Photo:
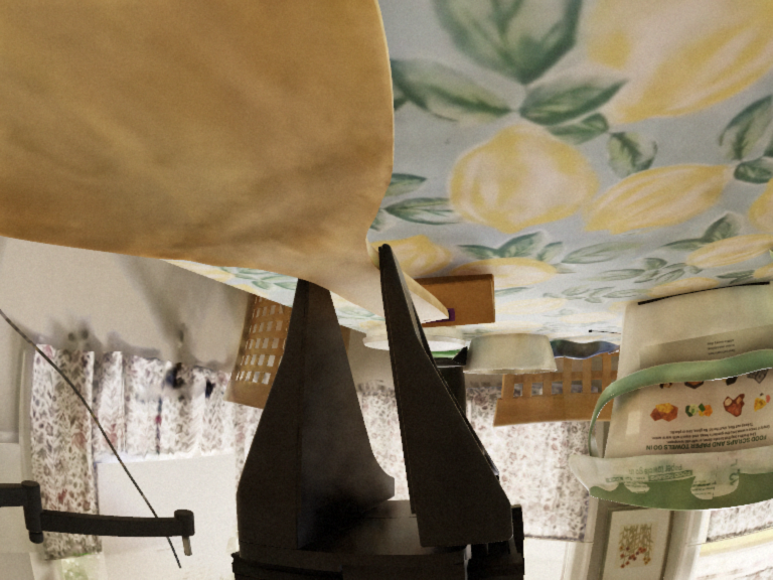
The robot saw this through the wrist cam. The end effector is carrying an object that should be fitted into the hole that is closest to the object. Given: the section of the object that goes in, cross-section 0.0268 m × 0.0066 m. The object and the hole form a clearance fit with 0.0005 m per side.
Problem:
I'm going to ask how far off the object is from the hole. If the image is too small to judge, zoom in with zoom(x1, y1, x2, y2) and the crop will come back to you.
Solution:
zoom(390, 270, 500, 380)
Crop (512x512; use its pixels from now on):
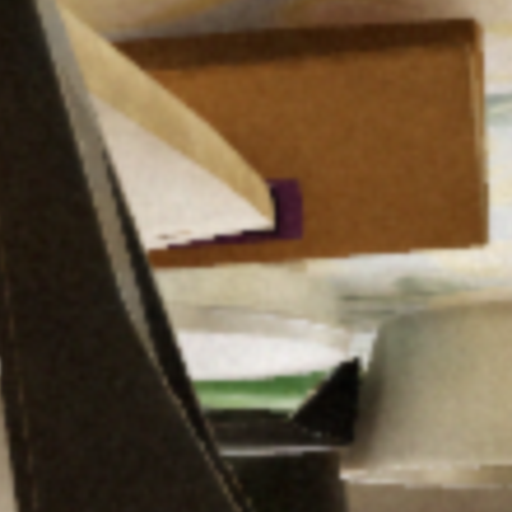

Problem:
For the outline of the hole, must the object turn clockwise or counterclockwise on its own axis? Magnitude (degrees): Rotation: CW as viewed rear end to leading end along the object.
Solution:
7.7 deg clockwise

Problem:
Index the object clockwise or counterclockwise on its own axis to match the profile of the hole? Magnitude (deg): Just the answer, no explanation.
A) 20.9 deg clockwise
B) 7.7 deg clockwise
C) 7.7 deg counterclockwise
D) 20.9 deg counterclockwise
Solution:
B

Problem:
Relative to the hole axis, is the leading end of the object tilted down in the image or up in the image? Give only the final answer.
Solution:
Down

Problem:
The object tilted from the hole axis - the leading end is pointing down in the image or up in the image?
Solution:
Down

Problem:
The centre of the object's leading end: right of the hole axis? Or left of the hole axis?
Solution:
Right

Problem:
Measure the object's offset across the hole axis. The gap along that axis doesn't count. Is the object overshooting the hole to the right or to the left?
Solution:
right

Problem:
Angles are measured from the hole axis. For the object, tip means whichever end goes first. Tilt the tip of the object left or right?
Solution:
Right

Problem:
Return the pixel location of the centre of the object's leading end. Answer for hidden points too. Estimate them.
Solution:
(187,221)

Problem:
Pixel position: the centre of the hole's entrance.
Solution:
(187,215)

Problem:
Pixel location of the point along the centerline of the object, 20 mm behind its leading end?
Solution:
(162,209)

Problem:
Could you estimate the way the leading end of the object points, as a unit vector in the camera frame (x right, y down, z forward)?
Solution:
[0.27, 0.15, 0.95]

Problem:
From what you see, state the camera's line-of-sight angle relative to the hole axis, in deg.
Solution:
11.3

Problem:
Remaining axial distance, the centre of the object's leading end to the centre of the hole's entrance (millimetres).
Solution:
Can't tell exactly when looking along the axis: roughly 0 to 16 mm. A look from the side would help.

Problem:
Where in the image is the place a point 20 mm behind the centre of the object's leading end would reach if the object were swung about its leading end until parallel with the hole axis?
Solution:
(157,223)

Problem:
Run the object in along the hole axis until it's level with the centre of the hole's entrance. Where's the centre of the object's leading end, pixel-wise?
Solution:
(197,220)
